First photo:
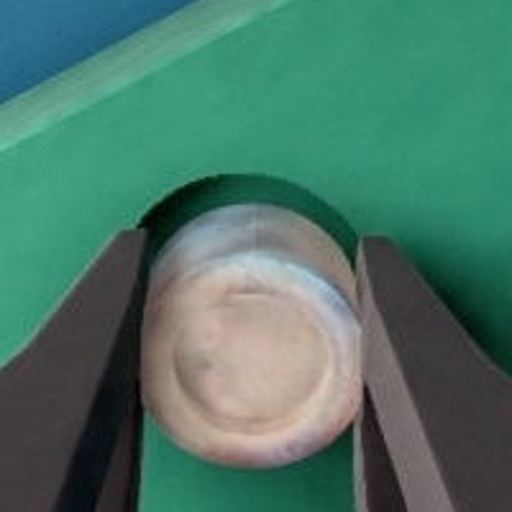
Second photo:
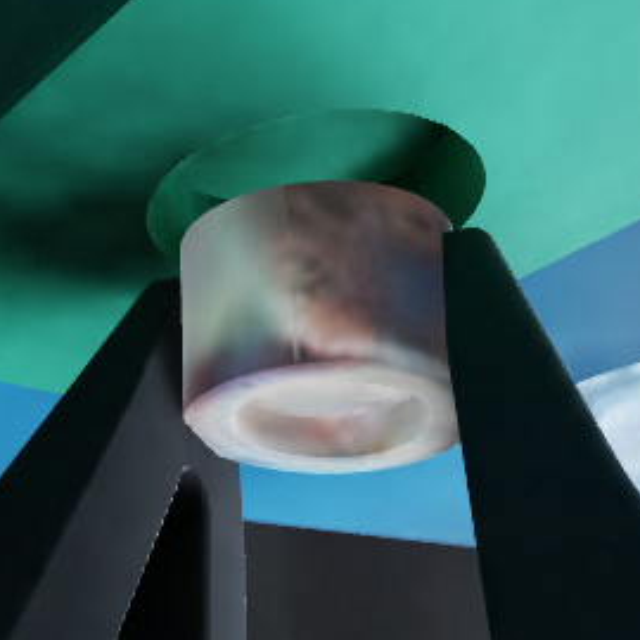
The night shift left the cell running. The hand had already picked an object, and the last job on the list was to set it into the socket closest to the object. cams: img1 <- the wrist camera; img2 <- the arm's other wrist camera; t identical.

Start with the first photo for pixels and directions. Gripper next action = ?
Swing the object's tail end 5° left, pivoting on its leading end. Then push it straight in.
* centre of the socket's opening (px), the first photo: [248, 298]
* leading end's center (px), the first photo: [251, 304]
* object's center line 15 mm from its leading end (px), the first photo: [252, 373]
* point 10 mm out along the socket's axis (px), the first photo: [240, 341]
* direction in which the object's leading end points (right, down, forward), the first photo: [-0.03, -0.21, 0.98]
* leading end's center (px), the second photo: [316, 249]
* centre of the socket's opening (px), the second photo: [316, 211]
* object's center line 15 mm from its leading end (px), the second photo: [328, 428]
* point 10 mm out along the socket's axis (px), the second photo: [333, 321]
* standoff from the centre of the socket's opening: 3.1 mm
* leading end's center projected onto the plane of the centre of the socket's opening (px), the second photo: [311, 217]
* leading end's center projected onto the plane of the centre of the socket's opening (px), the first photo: [253, 291]
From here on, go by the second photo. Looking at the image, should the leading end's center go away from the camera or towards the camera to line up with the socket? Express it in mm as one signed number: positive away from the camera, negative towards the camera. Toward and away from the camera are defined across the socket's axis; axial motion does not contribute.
-0.8
